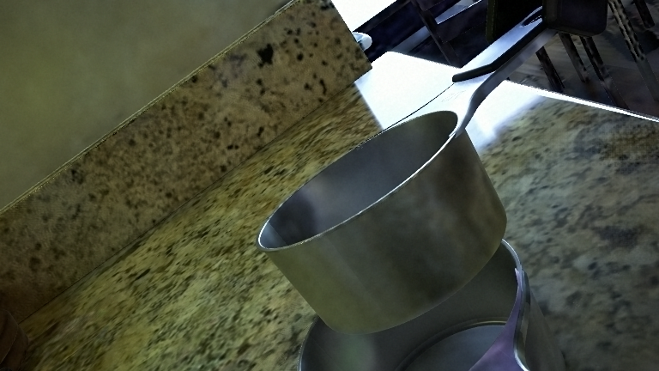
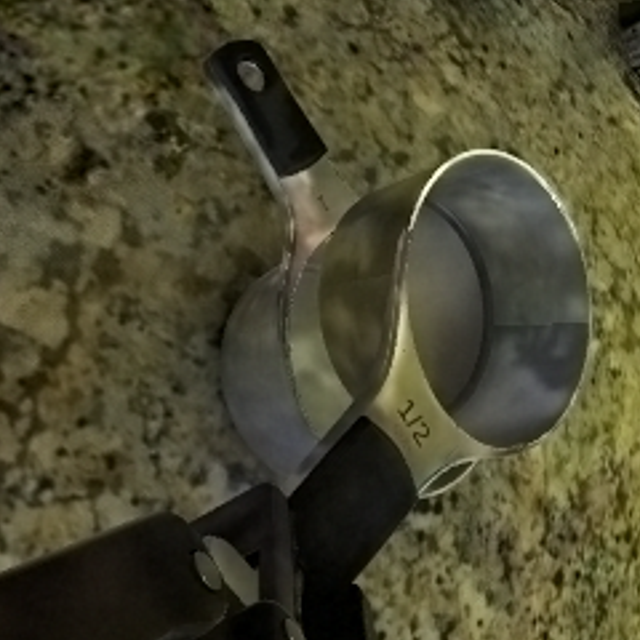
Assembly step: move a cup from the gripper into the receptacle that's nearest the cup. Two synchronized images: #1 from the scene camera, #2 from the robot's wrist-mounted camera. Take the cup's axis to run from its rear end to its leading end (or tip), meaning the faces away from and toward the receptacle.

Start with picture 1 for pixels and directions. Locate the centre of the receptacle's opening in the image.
(402, 314)

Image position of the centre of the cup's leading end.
(414, 266)

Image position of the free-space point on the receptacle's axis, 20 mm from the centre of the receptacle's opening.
(371, 272)

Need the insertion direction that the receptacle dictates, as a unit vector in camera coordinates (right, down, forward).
[0.54, 0.76, 0.36]

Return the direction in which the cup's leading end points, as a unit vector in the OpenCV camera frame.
[0.54, 0.81, 0.23]

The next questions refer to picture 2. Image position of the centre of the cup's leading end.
(409, 308)

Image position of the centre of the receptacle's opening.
(406, 353)

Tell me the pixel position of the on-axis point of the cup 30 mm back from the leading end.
(496, 301)

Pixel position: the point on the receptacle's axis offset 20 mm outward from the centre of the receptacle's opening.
(453, 342)

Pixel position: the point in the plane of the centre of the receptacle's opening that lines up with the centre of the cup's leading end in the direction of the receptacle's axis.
(360, 323)

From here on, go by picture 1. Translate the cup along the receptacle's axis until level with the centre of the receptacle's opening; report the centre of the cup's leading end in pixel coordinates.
(446, 313)

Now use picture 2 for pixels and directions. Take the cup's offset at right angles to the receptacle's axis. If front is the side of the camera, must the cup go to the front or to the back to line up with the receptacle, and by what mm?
To the back, 14.2 mm.

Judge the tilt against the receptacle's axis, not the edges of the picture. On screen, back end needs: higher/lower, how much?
Higher, 8°
